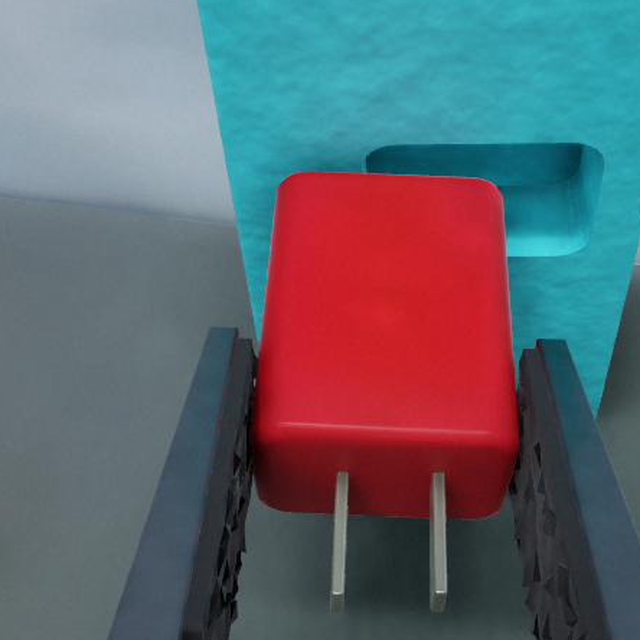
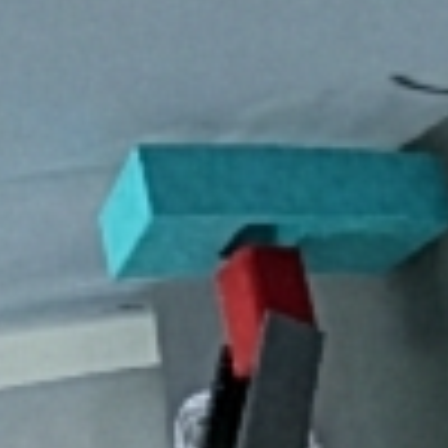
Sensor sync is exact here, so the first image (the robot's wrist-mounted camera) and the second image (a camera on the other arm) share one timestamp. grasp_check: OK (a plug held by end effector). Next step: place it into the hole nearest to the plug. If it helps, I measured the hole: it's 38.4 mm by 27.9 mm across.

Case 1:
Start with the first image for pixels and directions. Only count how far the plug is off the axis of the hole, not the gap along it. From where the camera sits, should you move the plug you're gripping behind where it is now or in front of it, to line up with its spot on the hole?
In front
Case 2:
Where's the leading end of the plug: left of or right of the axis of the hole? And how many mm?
15.2 mm left
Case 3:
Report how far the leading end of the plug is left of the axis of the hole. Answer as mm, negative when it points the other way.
15.2
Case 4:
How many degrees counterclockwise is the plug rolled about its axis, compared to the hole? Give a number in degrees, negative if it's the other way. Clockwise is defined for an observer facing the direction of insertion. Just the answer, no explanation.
-3
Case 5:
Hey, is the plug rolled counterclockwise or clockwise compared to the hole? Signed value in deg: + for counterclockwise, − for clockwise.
-3
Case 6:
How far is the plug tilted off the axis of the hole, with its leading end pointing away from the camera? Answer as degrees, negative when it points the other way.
-1
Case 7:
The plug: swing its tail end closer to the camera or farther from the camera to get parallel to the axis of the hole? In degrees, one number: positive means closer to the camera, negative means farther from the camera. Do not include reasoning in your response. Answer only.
1
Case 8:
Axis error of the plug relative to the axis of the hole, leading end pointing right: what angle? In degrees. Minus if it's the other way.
1
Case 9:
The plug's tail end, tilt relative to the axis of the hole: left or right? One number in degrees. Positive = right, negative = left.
-1
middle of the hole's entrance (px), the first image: (480, 203)
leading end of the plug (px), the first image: (387, 220)
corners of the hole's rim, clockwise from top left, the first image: (360, 145), (609, 142), (587, 255), (365, 257)
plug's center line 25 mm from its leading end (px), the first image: (384, 349)
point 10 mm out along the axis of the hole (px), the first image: (483, 250)
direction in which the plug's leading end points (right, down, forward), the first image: [0.03, -0.76, 0.65]
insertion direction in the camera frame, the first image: [0.02, -0.75, 0.66]
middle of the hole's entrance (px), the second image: (263, 241)
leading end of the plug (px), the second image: (256, 258)
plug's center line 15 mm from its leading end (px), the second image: (263, 293)
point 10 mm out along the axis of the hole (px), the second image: (268, 264)
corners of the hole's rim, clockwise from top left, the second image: (244, 222), (315, 223), (280, 257), (214, 258)
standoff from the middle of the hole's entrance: 1.9 mm
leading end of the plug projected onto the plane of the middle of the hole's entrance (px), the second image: (255, 254)
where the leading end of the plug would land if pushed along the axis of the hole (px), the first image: (387, 212)
